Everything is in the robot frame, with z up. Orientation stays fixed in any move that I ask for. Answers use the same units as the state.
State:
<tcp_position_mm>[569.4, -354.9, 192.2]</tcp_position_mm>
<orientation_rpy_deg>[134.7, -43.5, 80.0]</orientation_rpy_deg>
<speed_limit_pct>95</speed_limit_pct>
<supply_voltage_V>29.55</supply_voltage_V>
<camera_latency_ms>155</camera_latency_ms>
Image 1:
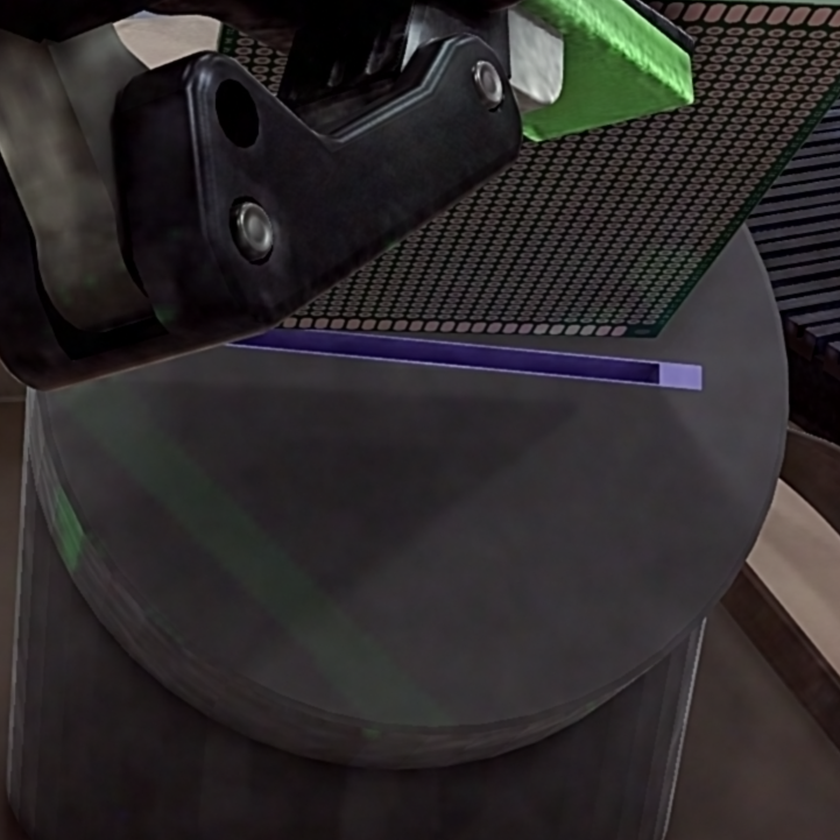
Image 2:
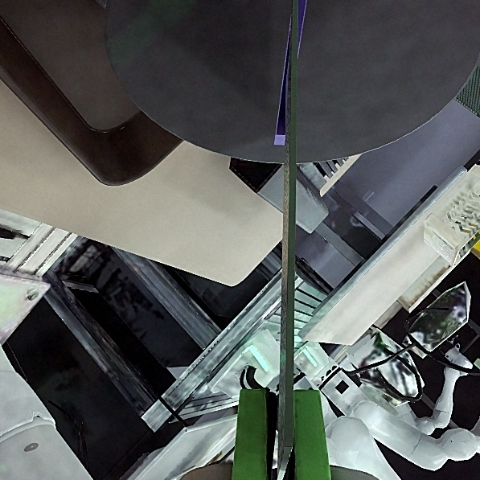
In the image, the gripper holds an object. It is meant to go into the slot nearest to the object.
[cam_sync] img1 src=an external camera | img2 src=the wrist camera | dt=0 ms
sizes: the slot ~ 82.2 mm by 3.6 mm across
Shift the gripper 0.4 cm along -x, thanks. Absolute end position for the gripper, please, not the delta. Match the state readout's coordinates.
[565.4, -354.9, 192.2]
